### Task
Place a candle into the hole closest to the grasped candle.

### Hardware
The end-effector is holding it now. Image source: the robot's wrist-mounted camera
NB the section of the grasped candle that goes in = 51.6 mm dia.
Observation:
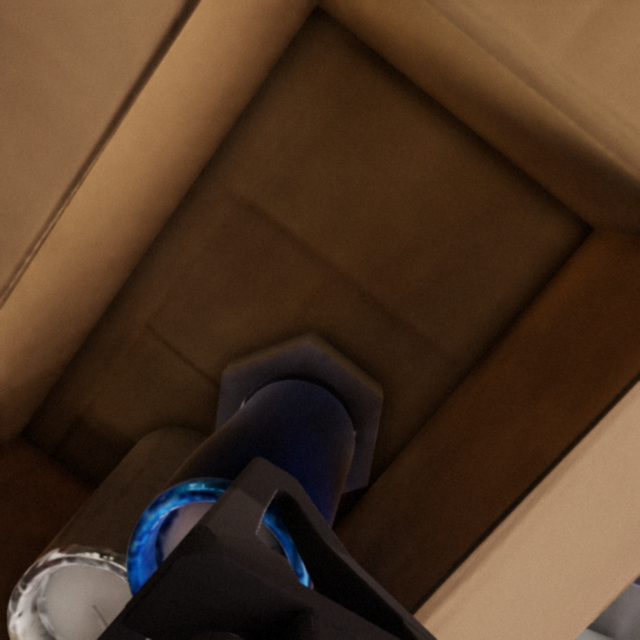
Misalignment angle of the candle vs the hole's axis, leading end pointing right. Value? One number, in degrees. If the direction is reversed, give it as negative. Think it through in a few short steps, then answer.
Leading end at (296, 436)
30 mm back along its center line: (280, 463)
If it were straight, that would be at (288, 466)
The difference has a component of 7.9 px left
At about 2.58 px/mm, that's 7.9 / 2.58 = 3.1 mm
Its rear end leans asin(3.1 / 30) = 6° that way, so its leading end points right
=> 6

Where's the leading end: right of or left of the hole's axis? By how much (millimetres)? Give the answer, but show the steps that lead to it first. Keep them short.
Leading end at (296, 436), hole at (295, 430)
Gap along the axis ≈ 7.6 mm
Pushed straight in, it lands at (298, 429)
Its miss has a component of 2.3 px right
Scale that way ≈ 2.24 px/mm
Offset = 2.3 / 2.24 = 1.0 mm
=> 1.0 mm right

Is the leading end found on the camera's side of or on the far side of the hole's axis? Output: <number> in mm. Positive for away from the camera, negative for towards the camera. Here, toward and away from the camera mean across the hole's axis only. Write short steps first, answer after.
Leading end at (296, 436), hole at (295, 430)
Gap along the axis ≈ 7.6 mm
Pushed straight in, it lands at (298, 429)
Its miss has a component of 1.4 px towards the camera
Scale that way ≈ 2.1 px/mm
Offset = 1.4 / 2.1 = 0.7 mm
=> -0.7
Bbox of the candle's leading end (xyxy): [239, 379, 354, 491]
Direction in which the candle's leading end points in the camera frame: [0.16, -0.17, 0.97]
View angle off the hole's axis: 23 degrees
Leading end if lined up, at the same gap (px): (293, 436)
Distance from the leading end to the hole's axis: 1.2 mm
